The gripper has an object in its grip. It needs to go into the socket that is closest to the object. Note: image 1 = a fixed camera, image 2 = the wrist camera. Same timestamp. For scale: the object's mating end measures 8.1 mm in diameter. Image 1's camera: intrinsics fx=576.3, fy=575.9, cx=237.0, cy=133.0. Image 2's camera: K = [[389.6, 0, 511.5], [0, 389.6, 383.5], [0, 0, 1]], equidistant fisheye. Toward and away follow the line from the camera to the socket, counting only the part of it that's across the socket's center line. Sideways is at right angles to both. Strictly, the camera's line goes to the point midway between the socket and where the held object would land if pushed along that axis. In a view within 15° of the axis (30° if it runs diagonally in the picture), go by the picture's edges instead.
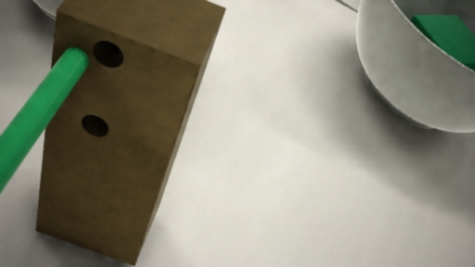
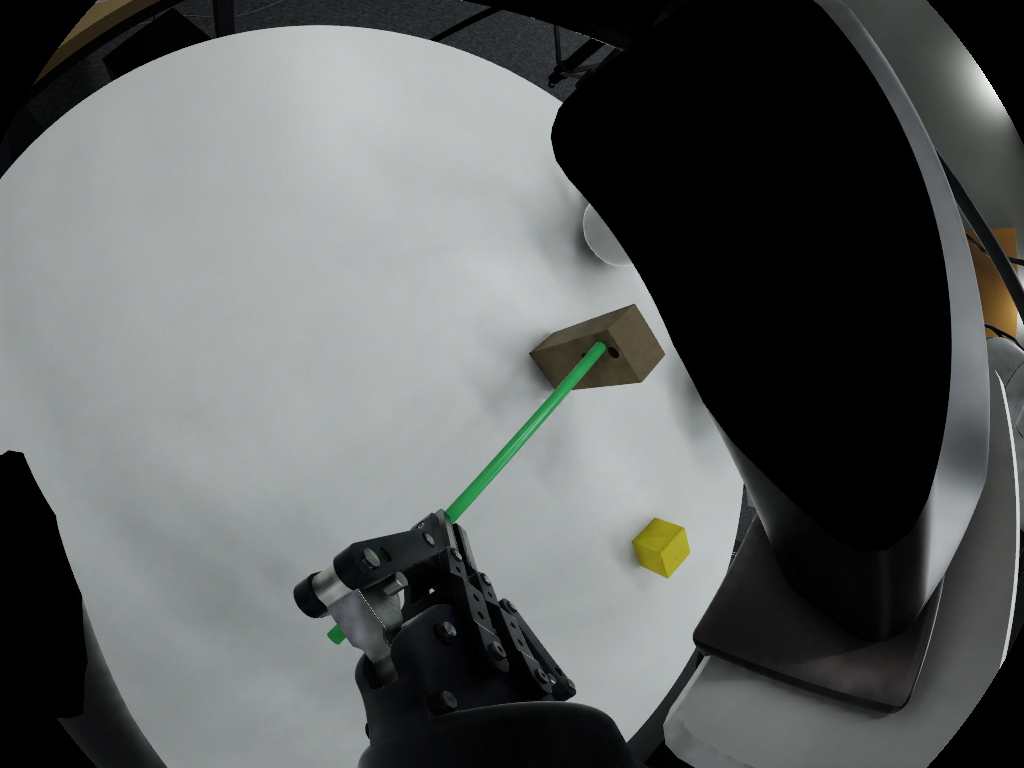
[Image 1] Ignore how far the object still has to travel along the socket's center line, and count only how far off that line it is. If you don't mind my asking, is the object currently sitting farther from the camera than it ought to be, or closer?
farther
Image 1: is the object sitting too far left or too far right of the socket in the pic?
too far left
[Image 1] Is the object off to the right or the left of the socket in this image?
The left
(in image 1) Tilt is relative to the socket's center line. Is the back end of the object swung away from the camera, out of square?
No
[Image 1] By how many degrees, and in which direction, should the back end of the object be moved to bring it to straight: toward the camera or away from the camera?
6°, away from the camera
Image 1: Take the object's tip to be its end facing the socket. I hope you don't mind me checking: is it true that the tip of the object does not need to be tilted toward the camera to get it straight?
No
